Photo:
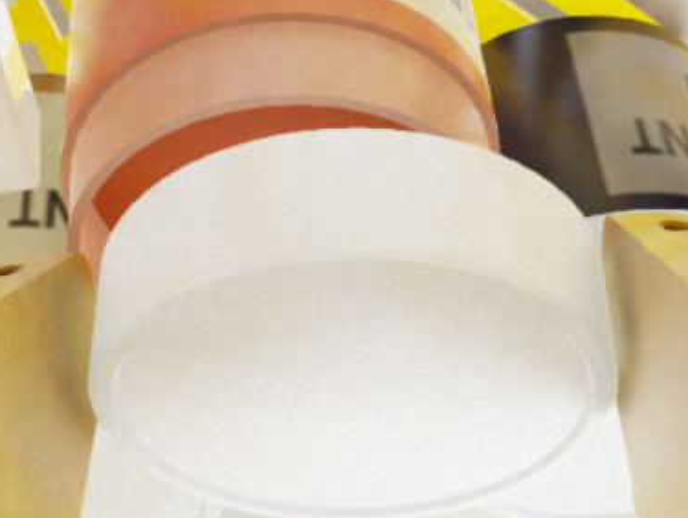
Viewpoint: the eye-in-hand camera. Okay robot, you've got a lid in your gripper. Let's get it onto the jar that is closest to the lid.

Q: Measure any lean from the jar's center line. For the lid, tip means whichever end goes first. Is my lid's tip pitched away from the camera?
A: No.
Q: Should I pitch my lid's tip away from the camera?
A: Yes.
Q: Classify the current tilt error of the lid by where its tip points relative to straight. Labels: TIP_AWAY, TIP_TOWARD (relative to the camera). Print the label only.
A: TIP_TOWARD
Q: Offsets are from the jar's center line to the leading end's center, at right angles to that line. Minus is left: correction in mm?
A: -6.6 mm
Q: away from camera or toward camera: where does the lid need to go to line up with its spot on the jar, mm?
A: toward camera, 1.2 mm
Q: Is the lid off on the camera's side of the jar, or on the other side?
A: the other side
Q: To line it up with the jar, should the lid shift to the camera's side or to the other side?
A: the camera's side
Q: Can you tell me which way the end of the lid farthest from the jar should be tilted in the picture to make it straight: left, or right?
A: Right
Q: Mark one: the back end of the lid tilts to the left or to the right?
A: left
